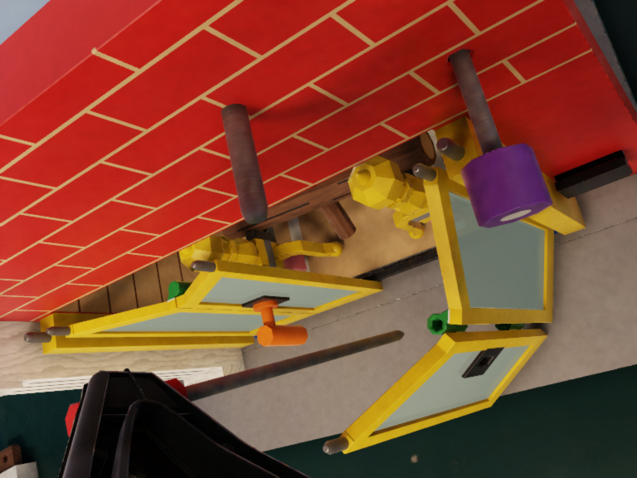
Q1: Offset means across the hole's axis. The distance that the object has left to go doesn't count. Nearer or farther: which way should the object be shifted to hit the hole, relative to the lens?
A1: Nearer
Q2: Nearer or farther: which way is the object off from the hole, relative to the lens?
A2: Farther
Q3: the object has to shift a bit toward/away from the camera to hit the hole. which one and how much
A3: toward, 3 mm
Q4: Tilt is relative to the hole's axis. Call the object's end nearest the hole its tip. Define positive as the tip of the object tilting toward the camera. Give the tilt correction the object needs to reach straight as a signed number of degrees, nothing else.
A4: -2.9
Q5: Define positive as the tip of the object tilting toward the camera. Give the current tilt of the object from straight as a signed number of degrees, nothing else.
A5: 2.9
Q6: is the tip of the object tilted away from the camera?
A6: no
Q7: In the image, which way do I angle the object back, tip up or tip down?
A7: Tip down
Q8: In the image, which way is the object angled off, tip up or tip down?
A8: Tip up
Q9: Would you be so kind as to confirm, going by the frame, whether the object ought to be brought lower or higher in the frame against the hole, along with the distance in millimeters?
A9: Higher, 4 mm
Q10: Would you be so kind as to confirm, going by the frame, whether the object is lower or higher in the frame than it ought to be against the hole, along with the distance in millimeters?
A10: Lower, 4 mm
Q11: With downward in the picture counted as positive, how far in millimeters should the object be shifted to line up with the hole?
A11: -4 mm
